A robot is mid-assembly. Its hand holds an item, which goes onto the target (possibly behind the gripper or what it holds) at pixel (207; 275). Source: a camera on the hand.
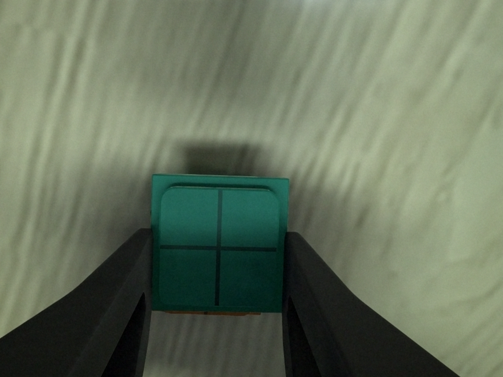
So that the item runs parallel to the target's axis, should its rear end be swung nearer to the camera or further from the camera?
further

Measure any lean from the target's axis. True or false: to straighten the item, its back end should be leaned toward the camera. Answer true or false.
false

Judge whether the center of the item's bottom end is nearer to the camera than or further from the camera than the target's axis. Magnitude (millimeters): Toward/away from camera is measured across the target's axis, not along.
14.5 mm nearer

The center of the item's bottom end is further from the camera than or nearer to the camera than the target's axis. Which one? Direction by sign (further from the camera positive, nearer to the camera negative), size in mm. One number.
-14.5

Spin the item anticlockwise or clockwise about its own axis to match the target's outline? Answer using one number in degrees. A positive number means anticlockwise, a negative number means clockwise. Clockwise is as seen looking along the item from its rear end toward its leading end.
-1
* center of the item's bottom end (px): [219, 238]
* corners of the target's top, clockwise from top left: [156, 228], [259, 233], [253, 318], [157, 314]
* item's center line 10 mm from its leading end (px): [219, 245]
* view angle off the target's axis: 32°
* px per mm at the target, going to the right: 3.7
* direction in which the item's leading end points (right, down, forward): [-0.05, -0.05, 1.00]
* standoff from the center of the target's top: 5.7 mm
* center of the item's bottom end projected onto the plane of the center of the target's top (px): [220, 228]
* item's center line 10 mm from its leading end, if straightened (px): [217, 258]
